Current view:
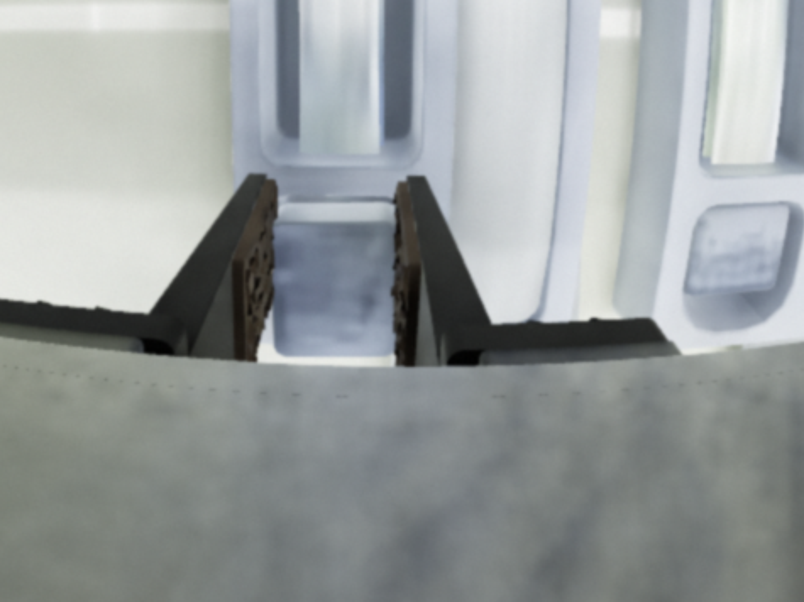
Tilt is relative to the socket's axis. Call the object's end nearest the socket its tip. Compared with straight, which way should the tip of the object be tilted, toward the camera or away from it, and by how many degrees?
Toward the camera, 4°
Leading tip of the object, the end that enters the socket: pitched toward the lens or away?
Away
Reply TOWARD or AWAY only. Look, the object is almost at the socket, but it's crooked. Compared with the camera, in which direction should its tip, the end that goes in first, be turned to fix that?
TOWARD
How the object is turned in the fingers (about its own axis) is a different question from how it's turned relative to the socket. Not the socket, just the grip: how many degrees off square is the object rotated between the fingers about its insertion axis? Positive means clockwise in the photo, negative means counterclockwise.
-2°
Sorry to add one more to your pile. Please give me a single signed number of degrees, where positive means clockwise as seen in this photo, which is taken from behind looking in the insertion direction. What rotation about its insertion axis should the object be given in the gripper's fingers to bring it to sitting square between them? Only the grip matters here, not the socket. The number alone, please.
2
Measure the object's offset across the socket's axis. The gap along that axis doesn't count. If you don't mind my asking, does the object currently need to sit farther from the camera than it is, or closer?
farther
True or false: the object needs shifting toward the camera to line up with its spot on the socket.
False
